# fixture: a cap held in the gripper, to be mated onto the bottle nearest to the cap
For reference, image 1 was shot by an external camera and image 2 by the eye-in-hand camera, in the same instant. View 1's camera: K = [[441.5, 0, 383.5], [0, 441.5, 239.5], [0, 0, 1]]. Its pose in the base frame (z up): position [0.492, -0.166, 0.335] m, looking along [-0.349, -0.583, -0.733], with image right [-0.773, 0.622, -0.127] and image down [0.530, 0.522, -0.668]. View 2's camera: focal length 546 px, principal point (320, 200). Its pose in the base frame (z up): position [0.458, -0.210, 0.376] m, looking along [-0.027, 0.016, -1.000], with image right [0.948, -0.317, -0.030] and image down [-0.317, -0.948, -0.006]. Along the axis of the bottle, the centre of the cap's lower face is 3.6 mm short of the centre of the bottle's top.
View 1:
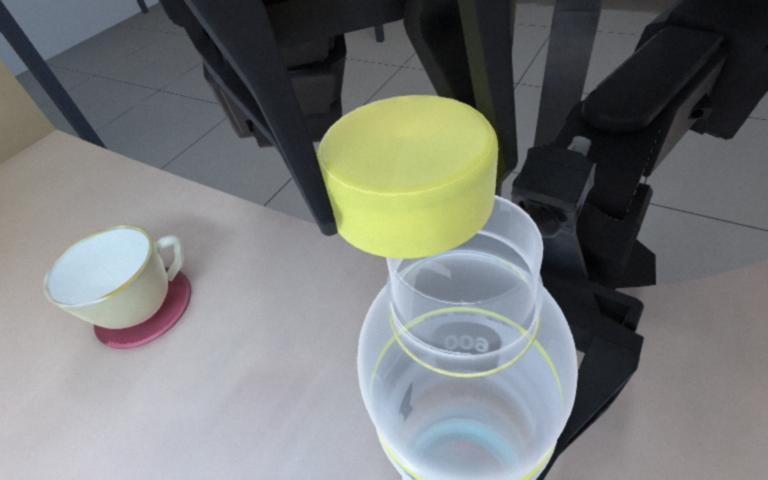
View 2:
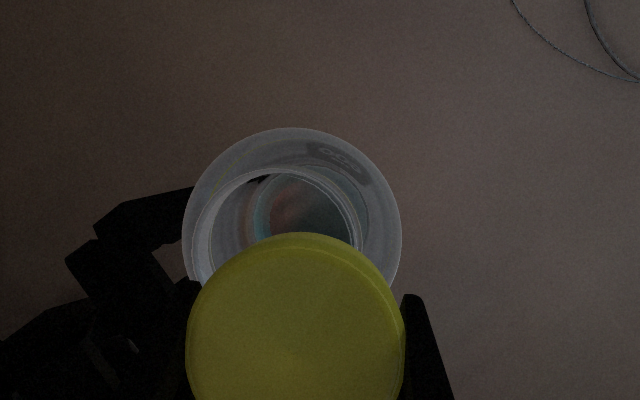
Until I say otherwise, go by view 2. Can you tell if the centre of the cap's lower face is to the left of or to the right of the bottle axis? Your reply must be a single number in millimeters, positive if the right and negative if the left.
6.3
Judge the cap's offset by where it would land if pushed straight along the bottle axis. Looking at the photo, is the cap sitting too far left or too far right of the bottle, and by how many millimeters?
Too far right, 6.3 mm
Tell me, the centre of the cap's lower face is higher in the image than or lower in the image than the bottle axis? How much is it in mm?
16.2 mm lower
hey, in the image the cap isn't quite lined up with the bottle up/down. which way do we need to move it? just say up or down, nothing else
up
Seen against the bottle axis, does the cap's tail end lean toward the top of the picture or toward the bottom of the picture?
Down
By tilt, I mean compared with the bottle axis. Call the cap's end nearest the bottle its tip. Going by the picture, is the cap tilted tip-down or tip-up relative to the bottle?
tip-up
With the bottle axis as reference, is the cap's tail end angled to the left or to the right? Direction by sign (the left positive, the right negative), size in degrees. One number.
1
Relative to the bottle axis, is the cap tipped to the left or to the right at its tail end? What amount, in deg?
1 deg left
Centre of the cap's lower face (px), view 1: (410, 198)
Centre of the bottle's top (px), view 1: (462, 242)
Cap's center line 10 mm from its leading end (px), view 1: (407, 166)
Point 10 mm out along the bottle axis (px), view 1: (462, 212)
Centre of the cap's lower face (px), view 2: (301, 328)
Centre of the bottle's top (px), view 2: (274, 251)
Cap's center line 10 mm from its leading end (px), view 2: (297, 341)
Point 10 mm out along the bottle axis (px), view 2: (268, 255)
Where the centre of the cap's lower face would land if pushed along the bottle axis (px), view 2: (302, 324)
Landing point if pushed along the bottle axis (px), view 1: (411, 208)
